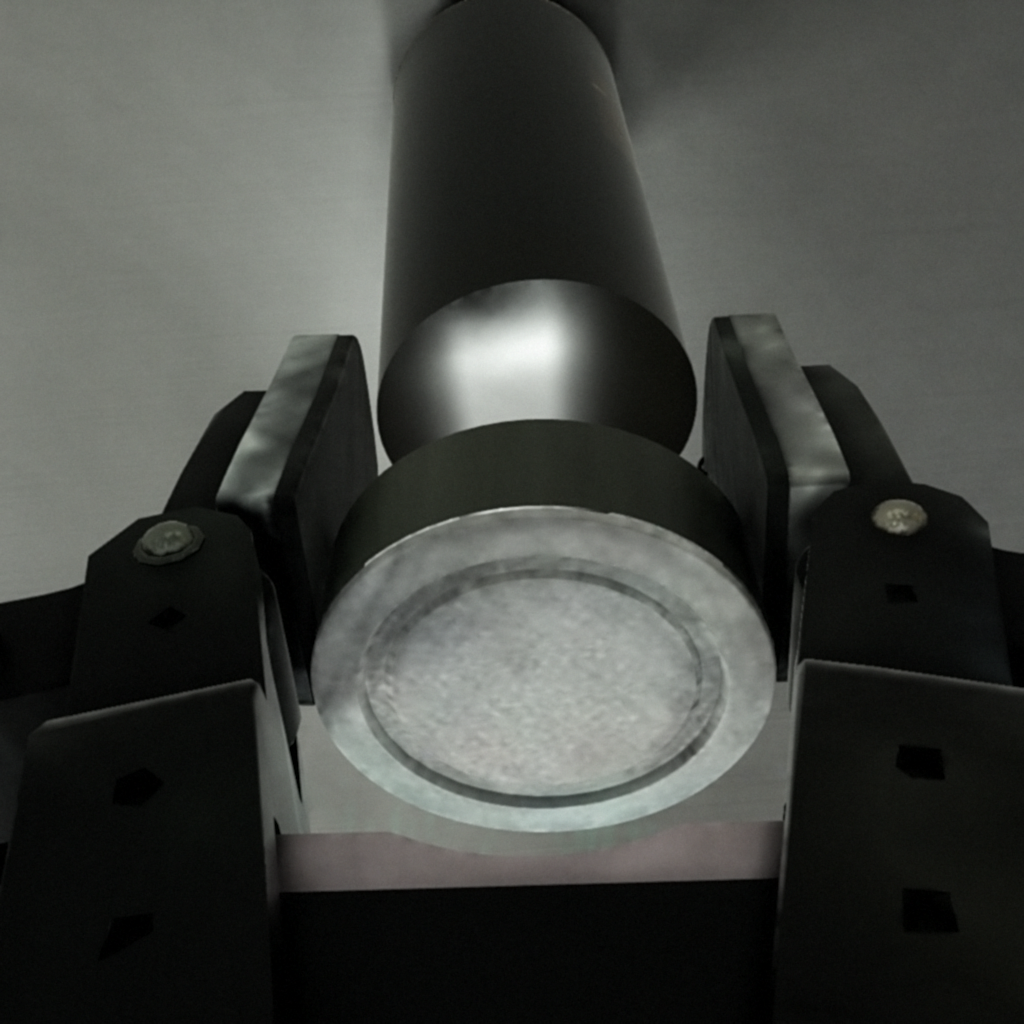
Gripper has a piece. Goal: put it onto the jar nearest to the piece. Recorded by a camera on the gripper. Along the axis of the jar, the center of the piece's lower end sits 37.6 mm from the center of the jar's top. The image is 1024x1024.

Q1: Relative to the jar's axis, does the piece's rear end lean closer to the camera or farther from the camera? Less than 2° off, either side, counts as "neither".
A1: closer
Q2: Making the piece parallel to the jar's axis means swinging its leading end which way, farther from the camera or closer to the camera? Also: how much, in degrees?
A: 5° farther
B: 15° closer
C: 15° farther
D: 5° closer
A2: D
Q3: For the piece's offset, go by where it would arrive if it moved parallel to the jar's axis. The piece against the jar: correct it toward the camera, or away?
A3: away
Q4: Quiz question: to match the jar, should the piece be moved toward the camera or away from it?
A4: Away from it
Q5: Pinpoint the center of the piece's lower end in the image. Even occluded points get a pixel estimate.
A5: (541, 593)
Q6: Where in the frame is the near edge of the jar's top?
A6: (524, 279)
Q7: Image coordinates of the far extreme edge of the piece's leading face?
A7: (554, 731)
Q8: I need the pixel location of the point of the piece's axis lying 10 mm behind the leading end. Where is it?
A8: (542, 671)
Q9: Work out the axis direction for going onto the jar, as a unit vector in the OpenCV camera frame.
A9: [-0.05, -0.70, 0.71]
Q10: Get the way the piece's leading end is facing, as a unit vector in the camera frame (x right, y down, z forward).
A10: [0.01, -0.63, 0.77]
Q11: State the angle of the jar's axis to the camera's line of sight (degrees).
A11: 40°
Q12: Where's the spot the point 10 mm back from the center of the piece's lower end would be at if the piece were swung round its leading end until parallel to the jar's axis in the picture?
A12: (549, 677)
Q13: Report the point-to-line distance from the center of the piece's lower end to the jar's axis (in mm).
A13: 9.7 mm
